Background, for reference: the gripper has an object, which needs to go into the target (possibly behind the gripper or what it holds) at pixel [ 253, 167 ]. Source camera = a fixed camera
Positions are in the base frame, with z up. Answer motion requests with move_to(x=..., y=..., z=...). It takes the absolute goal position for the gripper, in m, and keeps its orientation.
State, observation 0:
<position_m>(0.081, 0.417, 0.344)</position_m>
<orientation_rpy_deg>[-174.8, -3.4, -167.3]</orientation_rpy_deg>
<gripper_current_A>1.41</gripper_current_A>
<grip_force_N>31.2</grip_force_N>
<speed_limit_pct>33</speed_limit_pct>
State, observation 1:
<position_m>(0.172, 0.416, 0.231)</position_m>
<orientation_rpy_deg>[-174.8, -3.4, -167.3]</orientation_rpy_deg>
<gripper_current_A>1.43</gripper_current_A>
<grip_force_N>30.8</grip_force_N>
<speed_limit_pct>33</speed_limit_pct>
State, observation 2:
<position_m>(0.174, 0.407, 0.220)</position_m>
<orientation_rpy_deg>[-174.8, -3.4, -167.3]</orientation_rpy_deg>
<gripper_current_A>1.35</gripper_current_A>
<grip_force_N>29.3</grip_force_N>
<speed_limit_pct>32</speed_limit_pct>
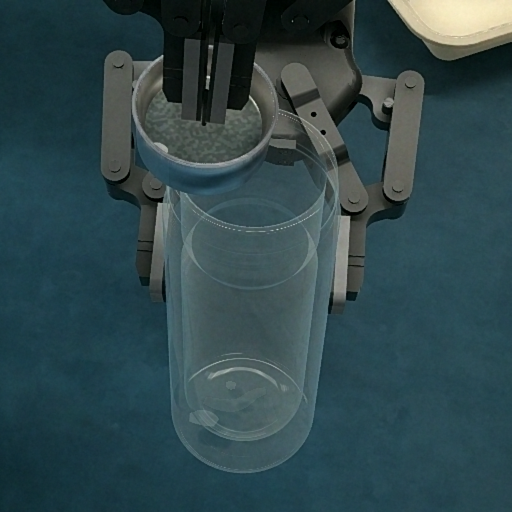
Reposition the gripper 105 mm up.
move_to(x=0.174, y=0.407, z=0.325)
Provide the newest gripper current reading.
1.35 A
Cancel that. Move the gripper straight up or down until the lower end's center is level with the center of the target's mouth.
move_to(x=0.174, y=0.407, z=0.211)
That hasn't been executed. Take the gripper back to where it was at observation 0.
move_to(x=0.081, y=0.417, z=0.344)
